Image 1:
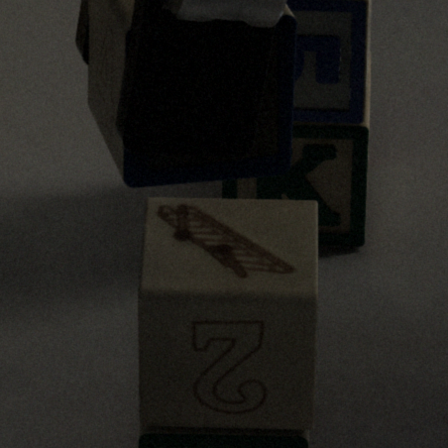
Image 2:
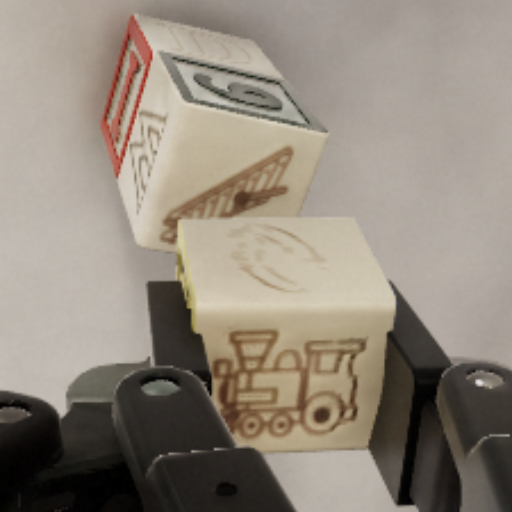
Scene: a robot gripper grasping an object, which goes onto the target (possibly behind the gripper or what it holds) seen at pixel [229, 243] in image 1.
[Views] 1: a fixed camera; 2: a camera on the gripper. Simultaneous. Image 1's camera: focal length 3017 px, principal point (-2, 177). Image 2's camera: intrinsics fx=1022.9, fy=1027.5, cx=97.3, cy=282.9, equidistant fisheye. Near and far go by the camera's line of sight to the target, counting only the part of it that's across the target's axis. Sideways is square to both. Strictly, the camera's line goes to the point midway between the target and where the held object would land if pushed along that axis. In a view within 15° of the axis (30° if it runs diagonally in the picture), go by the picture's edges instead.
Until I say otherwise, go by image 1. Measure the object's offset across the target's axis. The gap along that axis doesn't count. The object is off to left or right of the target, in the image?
Left

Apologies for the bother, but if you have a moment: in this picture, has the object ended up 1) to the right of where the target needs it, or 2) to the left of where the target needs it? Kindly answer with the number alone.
2

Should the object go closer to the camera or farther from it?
Farther

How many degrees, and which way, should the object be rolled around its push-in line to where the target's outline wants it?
15° clockwise.

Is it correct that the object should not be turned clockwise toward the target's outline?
No

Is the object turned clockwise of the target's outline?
No.

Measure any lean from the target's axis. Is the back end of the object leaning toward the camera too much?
No
